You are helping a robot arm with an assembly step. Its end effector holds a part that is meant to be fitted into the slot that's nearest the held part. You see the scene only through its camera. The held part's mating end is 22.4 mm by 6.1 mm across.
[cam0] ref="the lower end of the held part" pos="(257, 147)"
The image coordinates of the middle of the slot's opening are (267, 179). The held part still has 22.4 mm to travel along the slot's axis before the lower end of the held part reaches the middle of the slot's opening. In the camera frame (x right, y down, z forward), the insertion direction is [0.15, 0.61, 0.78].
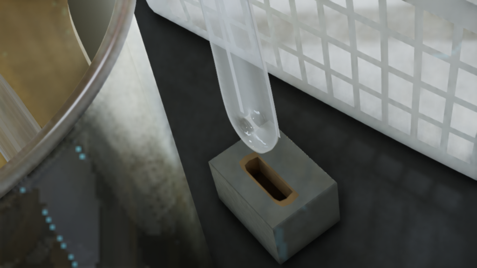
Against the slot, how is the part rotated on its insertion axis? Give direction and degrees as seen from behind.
Anticlockwise 6°
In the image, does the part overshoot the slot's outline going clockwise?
No.
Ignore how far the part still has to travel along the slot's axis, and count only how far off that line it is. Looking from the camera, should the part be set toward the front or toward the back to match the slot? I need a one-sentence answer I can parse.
It should be set toward the back.
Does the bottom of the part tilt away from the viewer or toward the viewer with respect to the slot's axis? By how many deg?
7 degrees toward
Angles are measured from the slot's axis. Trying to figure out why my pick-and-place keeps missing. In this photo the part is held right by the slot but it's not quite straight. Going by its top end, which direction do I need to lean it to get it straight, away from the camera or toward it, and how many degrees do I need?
Toward the camera, 7°
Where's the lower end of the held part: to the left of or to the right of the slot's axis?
left
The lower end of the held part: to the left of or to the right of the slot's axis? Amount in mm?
1 mm left
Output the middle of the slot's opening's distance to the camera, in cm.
29.1 cm
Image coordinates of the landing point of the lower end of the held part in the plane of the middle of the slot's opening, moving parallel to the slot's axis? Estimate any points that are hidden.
(264, 182)
